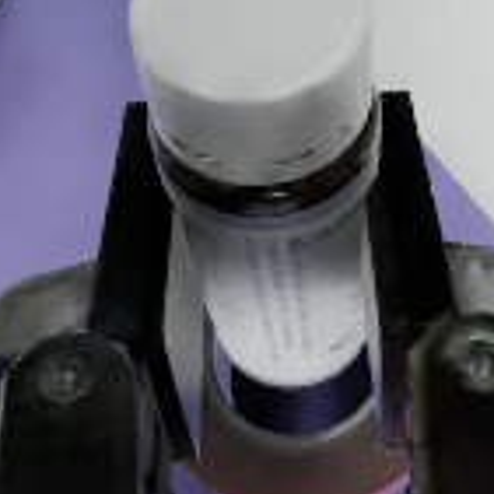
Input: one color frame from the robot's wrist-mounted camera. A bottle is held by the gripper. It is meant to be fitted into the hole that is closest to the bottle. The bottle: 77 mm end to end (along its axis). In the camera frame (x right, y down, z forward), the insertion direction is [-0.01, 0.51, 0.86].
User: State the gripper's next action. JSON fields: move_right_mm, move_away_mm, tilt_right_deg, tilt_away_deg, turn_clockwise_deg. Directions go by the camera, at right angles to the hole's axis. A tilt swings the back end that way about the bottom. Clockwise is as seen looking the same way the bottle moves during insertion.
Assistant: {"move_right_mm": -0.2, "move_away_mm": -4.4, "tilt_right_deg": -1, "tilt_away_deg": -5, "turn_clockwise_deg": 0}
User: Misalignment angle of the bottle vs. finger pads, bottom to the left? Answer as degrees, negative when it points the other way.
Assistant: 0
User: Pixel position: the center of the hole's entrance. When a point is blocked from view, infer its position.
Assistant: [298, 351]
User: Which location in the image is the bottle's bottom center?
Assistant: [293, 321]
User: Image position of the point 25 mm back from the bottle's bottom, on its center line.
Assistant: [283, 255]
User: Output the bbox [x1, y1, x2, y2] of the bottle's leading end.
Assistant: [218, 254, 368, 393]
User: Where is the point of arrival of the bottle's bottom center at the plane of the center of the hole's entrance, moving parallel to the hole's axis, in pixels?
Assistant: [294, 324]
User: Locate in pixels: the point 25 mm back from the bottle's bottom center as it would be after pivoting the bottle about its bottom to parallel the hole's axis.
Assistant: [283, 270]
